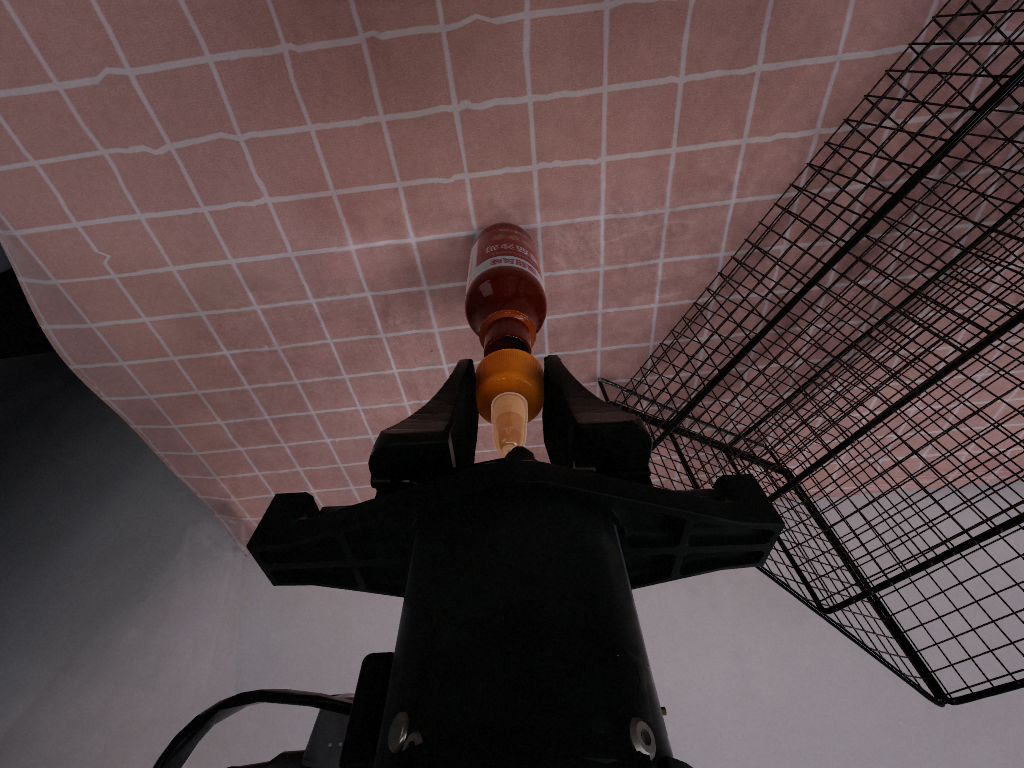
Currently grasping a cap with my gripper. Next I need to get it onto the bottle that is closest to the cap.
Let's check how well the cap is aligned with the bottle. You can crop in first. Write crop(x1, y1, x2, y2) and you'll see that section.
crop(390, 270, 580, 460)
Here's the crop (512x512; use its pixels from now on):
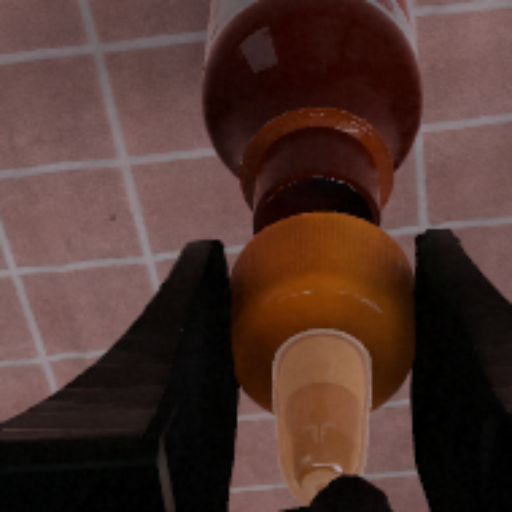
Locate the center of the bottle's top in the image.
[317, 226]
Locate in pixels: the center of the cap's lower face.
[321, 290]
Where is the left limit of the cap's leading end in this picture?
[228, 294]
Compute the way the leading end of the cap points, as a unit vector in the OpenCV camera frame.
[-0.03, -0.57, 0.82]
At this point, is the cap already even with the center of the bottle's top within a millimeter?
no
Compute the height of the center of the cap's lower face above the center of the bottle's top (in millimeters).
24 mm
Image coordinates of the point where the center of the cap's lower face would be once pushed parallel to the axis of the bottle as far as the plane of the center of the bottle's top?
[318, 214]
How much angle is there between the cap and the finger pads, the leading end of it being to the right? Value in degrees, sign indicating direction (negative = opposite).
0
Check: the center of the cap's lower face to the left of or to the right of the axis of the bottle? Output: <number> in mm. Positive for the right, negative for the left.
0
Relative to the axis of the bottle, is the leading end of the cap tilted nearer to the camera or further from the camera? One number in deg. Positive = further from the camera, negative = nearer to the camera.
3
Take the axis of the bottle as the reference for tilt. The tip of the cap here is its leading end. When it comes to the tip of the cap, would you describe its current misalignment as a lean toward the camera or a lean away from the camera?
Away
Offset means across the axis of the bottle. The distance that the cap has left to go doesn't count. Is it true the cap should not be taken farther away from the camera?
No
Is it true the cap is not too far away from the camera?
Yes
